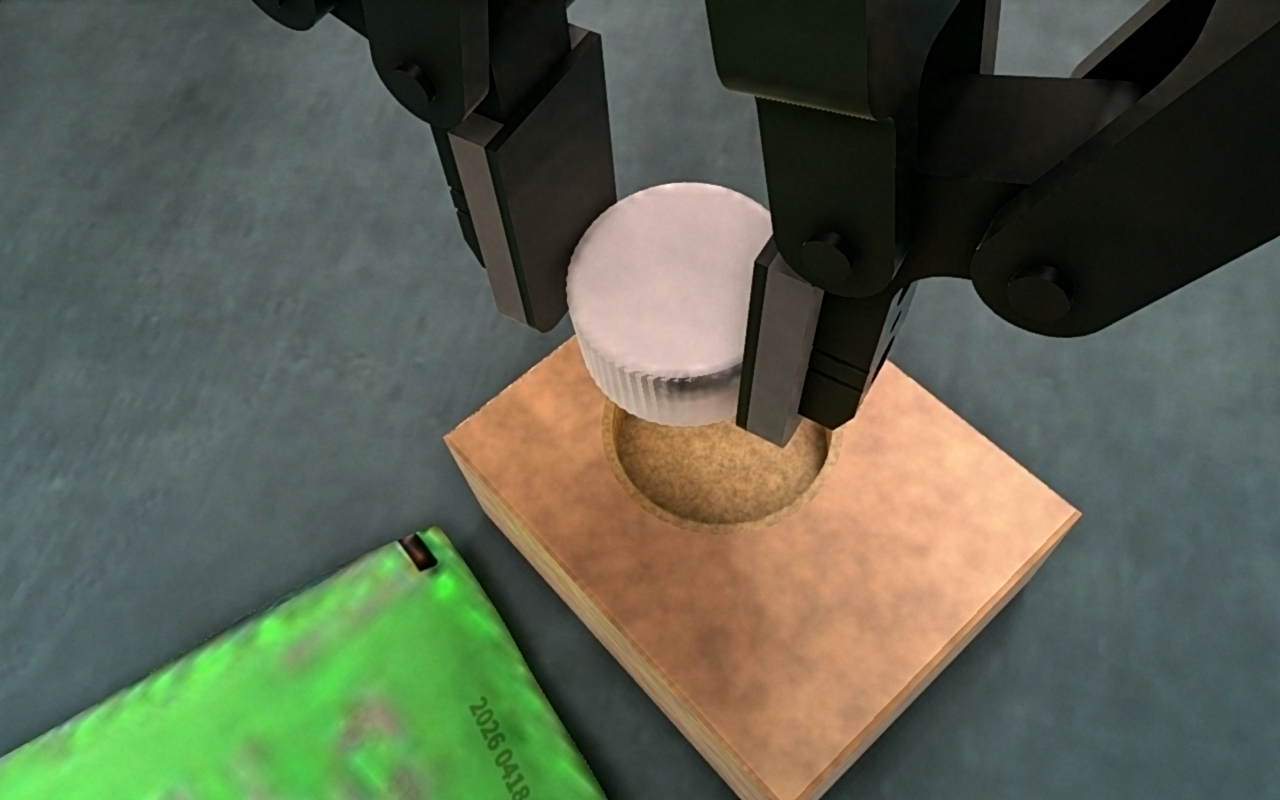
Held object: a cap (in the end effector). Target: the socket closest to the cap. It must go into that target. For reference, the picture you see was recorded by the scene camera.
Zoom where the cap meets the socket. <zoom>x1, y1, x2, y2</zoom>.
<zoom>470, 150, 940, 620</zoom>
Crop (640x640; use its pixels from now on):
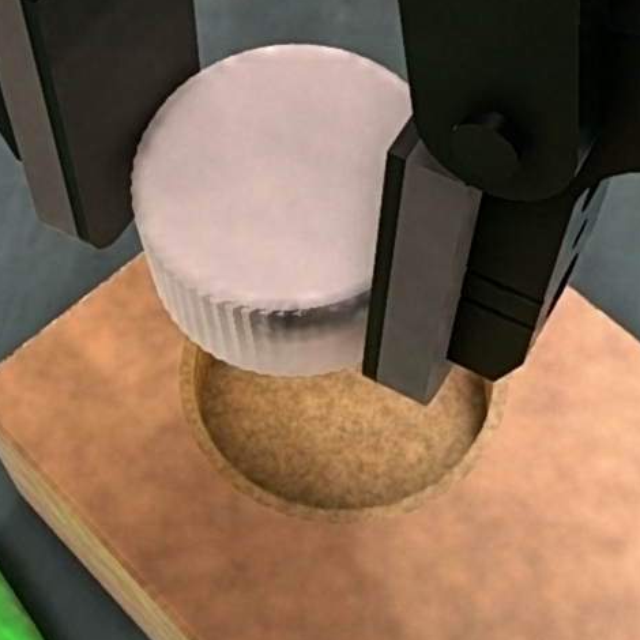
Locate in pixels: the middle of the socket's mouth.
(342, 370)
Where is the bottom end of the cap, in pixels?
(296, 248)
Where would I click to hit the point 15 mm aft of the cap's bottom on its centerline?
(289, 173)
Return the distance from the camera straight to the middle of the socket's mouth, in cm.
17.0 cm
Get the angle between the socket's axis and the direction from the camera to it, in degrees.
28 deg
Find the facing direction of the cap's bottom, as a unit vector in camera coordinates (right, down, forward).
[0.09, 0.43, 0.90]
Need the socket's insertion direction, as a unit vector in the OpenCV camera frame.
[0.08, 0.49, 0.87]
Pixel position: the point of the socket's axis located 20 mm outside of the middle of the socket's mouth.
(340, 287)
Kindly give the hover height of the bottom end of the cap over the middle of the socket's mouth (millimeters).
26.7 mm
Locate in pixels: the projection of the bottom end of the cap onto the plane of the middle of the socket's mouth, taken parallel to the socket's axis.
(305, 364)
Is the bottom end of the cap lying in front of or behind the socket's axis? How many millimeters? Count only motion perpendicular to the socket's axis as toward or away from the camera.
behind, 1.1 mm
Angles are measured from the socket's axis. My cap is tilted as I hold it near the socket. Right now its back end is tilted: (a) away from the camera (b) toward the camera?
b
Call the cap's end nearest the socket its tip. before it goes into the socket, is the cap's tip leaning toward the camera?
no
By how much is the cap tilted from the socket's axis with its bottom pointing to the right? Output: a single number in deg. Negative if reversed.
1
